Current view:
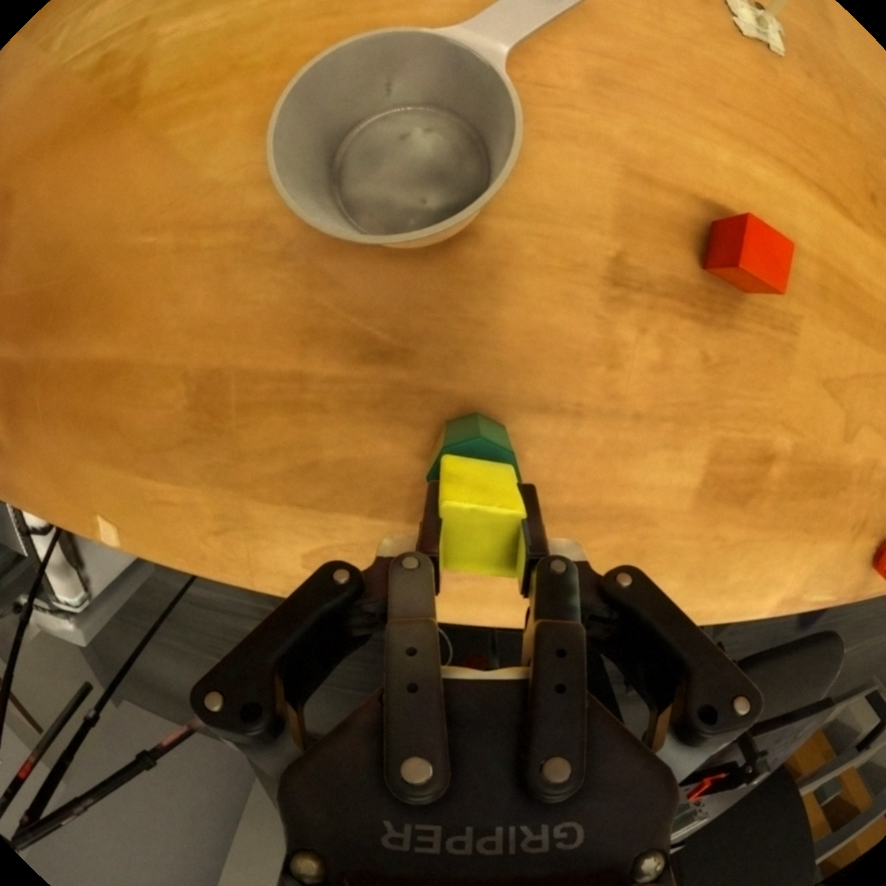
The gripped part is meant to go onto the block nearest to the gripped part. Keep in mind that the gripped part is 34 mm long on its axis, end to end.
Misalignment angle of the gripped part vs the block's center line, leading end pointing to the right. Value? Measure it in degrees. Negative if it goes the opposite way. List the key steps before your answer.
Leading end at (477, 490)
30 mm back along its center line: (480, 536)
If it were straight, that would be at (479, 530)
The difference has a component of 0.6 px to the right
At about 2.98 px/mm, that's 0.6 / 2.98 = 0.2 mm
Its rear end leans asin(0.2 / 30) = 0° that way
Answer: 0
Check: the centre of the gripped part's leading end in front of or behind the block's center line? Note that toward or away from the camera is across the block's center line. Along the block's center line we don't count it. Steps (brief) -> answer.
Leading end at (477, 490), block at (475, 483)
Gap along the axis ≈ 3.4 mm
Pushed straight on, it lands at (476, 487)
Its miss has a component of 4.2 px away from the viewer
Scale that way ≈ 2.22 px/mm
Offset = 4.2 / 2.22 = 1.9 mm
Answer: behind
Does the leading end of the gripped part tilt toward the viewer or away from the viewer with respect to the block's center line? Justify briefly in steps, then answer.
If it were straight, the gripped part would be seen about 26° from end-on
It's seen about 31° from end-on
Its rear end leans 31 - 26 = 5° away from the viewer, so its leading end points toward the viewer
Answer: toward
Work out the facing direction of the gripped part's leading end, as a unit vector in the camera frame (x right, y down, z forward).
[0.03, -0.41, 0.91]
